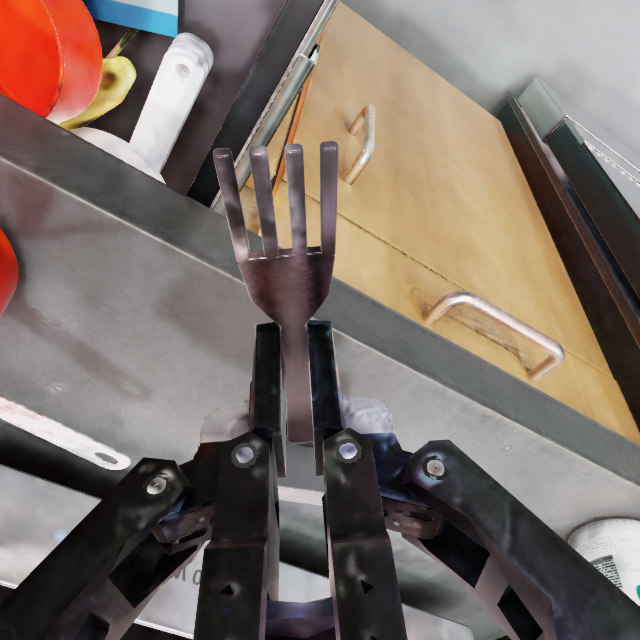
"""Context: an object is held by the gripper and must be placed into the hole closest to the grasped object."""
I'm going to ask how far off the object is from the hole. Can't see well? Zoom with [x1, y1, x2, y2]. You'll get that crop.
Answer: [250, 370, 350, 470]
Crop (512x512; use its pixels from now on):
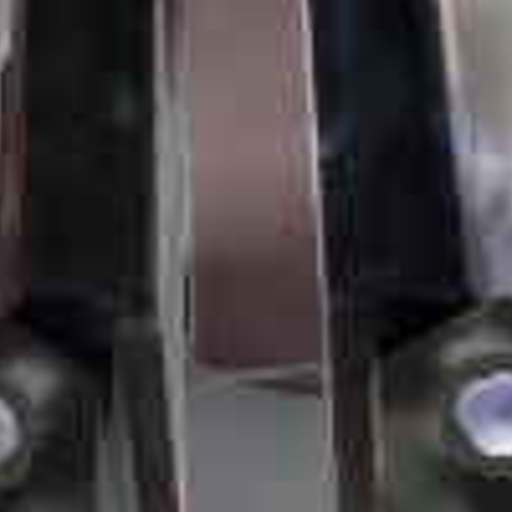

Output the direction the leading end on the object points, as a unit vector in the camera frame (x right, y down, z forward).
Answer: [0.01, 0.51, 0.86]

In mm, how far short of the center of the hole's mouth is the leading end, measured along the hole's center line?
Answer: Can't tell exactly when looking along the axis: roughly 0 to 12 mm. A side view would settle it.

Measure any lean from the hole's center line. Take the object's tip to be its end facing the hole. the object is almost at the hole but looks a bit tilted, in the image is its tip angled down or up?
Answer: its tip is angled down.

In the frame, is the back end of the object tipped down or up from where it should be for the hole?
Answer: up

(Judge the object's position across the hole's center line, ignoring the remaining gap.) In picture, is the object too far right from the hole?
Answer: Yes

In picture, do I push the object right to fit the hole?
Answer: No

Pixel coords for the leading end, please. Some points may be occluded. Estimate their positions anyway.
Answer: [277, 356]

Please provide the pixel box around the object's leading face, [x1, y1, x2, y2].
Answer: [200, 334, 355, 377]

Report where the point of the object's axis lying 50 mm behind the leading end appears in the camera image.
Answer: [252, 118]

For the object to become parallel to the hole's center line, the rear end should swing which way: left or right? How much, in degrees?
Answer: Right, 4.6 degrees

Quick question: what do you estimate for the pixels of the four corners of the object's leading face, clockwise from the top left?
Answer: [200, 347], [352, 334], [355, 364], [202, 377]

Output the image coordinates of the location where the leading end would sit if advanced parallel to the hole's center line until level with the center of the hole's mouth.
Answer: [275, 366]

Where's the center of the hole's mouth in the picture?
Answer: [253, 365]

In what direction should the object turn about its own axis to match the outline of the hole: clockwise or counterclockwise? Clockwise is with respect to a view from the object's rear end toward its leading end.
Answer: Clockwise
